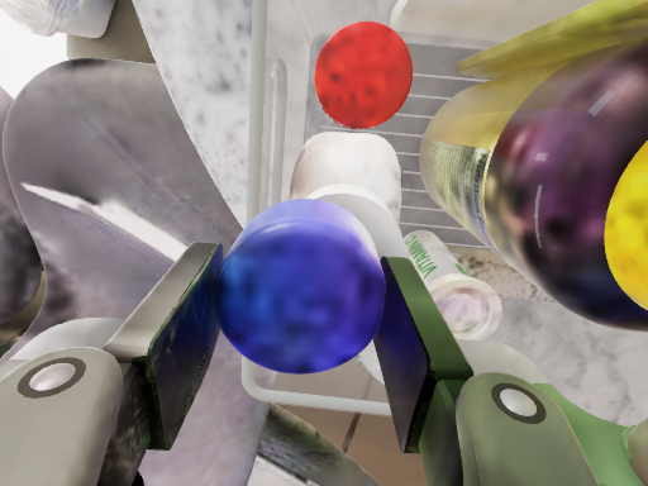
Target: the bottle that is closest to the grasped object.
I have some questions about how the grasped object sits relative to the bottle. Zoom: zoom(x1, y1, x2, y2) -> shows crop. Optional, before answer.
zoom(190, 70, 560, 440)
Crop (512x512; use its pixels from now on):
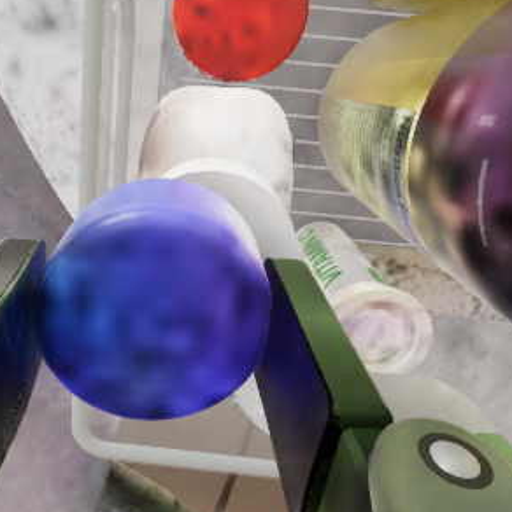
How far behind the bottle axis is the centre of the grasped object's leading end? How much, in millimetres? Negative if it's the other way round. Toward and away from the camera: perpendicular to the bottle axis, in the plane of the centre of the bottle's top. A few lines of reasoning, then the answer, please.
Leading end at (158, 278), bottle at (208, 261)
Gap along the axis ≈ 5.2 mm
Pushed straight on, it lands at (161, 268)
Its miss has a component of 12.6 px away from the viewer
Scale that way ≈ 4.68 px/mm
Offset = 12.6 / 4.68 = 2.7 mm
Final answer: 2.7
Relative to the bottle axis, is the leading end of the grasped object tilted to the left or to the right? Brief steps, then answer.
Leading end at (158, 278)
10 mm back along its center line: (156, 306)
If it were straight, that would be at (152, 301)
The difference has a component of 3.8 px to the right
At about 5.89 px/mm, that's 3.8 / 5.89 = 0.6 mm
Its tail end leans asin(0.6 / 10) = 3° that way, so its leading end points to the left
Final answer: left
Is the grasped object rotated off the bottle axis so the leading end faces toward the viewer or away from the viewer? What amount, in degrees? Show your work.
If it were straight, the grasped object would be seen about 24° from end-on
It's seen about 29° from end-on
Its tail end leans 29 - 24 = 5° away from the viewer, so its leading end points toward the viewer
Final answer: toward, 5°
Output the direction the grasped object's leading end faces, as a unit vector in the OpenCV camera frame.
[-0.01, -0.41, 0.91]
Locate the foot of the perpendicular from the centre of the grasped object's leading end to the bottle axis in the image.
(208, 272)
